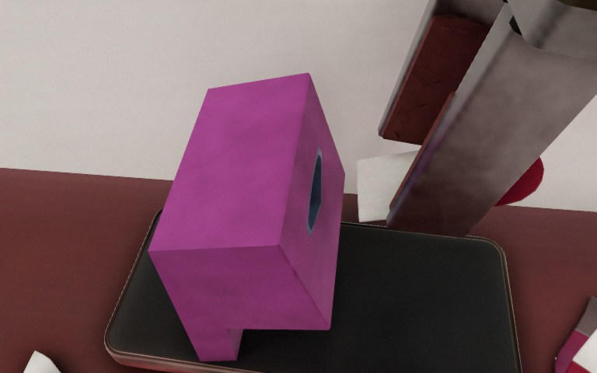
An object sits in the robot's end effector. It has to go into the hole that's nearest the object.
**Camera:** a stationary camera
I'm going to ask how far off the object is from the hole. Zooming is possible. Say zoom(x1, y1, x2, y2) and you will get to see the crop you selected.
zoom(160, 0, 530, 370)
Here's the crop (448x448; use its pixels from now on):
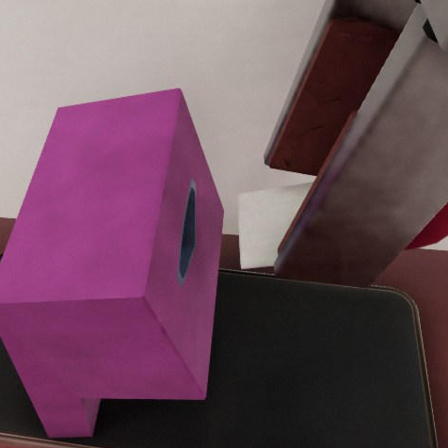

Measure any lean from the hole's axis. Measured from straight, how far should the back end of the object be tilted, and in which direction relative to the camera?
5°, toward the camera

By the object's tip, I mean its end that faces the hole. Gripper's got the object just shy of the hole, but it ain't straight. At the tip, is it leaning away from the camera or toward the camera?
Toward

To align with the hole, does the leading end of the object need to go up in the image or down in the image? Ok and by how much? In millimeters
up, 0.4 mm

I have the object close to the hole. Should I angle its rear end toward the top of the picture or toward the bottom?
Bottom

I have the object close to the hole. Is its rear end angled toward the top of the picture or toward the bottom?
Top
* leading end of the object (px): (239, 231)
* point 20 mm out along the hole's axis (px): (265, 228)
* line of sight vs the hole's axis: 74 deg
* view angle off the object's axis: 84 deg
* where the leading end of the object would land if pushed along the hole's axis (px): (189, 235)
